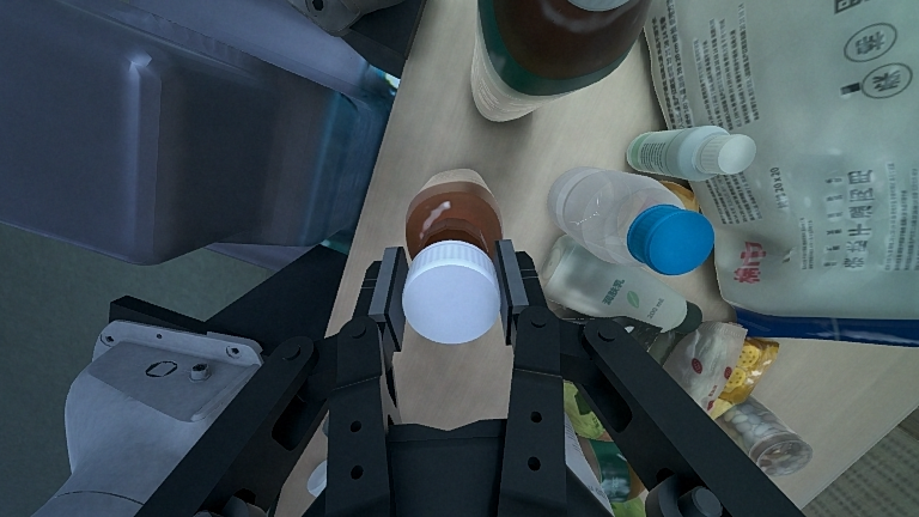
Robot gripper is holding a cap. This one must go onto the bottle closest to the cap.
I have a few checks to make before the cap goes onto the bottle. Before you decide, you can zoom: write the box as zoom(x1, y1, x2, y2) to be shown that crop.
zoom(350, 180, 530, 360)
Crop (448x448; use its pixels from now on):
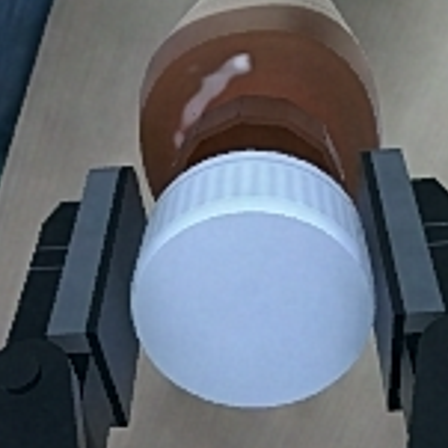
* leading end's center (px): [254, 246]
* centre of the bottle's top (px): [256, 202]
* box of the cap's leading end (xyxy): [147, 147, 363, 334]
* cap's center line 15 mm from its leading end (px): [253, 294]
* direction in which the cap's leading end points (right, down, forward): [-0.01, -0.46, 0.89]
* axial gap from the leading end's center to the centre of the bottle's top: 6 mm
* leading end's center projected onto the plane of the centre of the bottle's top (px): [255, 234]
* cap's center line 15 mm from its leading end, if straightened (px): [252, 284]

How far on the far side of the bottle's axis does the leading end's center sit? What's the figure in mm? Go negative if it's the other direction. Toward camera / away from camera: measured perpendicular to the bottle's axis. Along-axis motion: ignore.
+6

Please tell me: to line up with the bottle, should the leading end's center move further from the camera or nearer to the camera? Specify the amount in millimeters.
6 mm nearer

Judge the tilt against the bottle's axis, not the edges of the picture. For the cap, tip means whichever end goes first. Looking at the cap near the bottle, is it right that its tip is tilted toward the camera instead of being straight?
Yes

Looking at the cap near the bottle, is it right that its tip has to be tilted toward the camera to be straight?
No
